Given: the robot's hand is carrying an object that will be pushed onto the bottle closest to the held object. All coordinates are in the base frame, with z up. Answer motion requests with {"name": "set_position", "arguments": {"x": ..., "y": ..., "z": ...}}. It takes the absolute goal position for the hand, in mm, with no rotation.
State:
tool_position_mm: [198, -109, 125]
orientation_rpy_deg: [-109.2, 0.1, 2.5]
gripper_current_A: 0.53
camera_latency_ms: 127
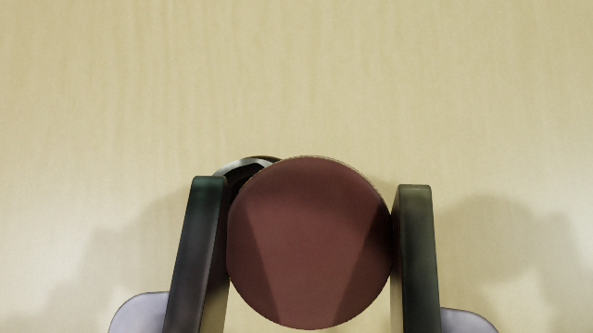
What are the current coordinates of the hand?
[198, -109, 125]
